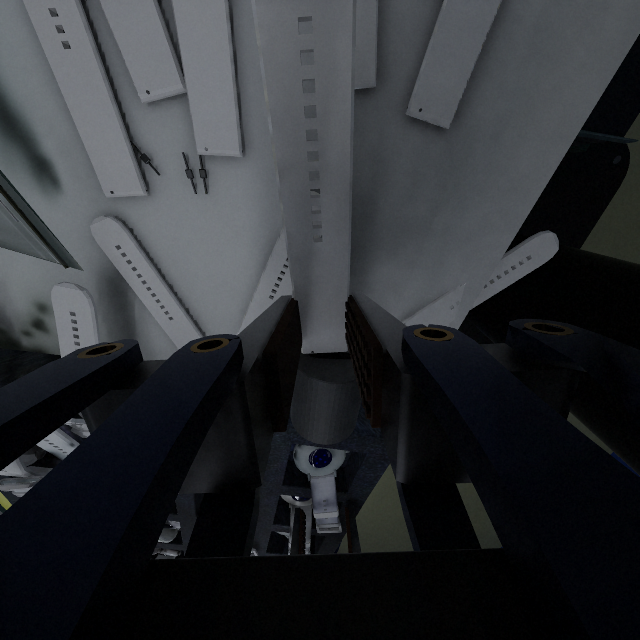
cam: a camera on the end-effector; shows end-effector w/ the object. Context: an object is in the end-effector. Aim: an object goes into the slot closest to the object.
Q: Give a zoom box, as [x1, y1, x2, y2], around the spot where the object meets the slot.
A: [200, 150, 470, 420]
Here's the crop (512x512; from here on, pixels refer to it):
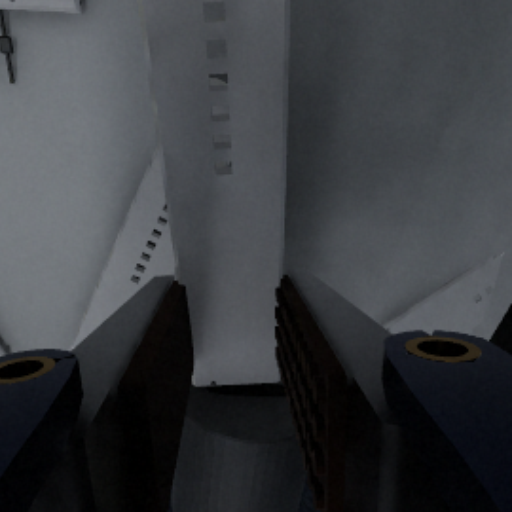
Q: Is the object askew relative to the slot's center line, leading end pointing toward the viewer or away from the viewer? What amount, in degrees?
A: Away, 12°
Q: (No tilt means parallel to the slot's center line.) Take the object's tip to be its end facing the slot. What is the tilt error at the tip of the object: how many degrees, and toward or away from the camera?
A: 12° away from the camera
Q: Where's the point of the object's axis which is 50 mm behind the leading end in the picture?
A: (225, 192)
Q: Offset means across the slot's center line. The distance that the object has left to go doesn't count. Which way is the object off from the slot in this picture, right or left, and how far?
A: Left, 3.6 mm
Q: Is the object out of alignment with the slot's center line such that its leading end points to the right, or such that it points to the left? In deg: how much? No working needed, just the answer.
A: Right, 7°
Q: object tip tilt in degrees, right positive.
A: 7
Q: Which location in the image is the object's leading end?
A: (236, 381)
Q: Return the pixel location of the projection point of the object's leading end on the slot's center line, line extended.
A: (250, 380)
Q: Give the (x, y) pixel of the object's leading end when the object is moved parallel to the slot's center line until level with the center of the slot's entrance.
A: (235, 390)
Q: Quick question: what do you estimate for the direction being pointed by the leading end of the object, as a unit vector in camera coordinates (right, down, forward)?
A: [0.05, 0.76, 0.65]
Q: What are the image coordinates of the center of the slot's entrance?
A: (249, 389)
